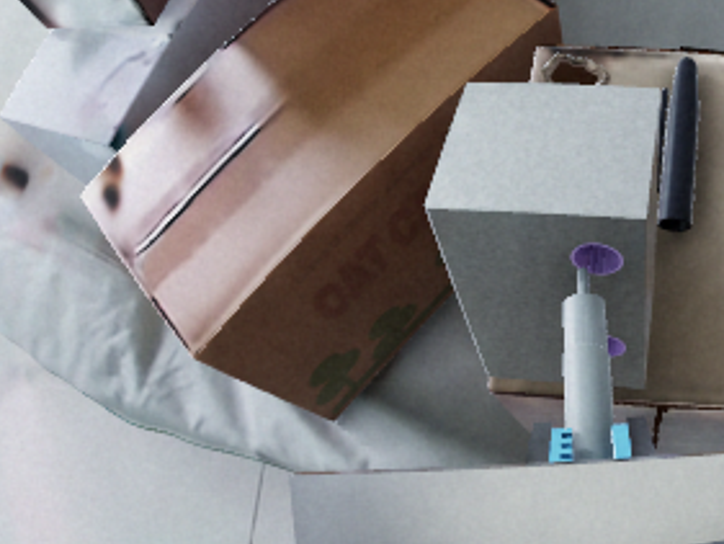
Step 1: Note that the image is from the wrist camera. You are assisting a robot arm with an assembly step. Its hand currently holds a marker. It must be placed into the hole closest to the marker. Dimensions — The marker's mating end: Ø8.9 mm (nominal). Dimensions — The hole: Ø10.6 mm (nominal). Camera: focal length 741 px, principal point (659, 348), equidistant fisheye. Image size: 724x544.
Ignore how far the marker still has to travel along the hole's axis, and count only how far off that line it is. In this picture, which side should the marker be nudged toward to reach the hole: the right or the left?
It should be nudged toward the right.

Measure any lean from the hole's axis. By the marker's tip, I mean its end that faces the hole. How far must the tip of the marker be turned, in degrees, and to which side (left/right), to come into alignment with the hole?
9.2 degrees, right

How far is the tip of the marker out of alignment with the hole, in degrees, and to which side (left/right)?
9.2 degrees, left

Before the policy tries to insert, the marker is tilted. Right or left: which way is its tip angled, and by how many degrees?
Left, 9.2 degrees
